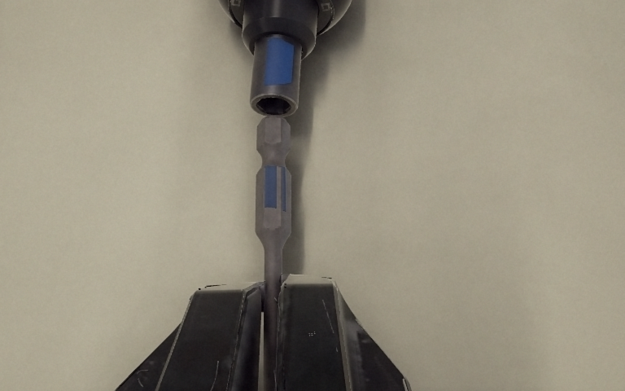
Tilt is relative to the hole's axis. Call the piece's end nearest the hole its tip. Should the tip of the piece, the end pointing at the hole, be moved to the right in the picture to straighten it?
Yes
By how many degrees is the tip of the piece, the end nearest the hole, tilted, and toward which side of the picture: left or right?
4° to the left
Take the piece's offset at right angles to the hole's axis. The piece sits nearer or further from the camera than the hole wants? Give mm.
Further, 1.8 mm.
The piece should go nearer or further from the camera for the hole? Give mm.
Nearer, 1.8 mm.
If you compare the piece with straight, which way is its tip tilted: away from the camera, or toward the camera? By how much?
Away from the camera, 5 degrees
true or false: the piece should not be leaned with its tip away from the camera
true
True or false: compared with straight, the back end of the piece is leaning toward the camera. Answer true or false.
true
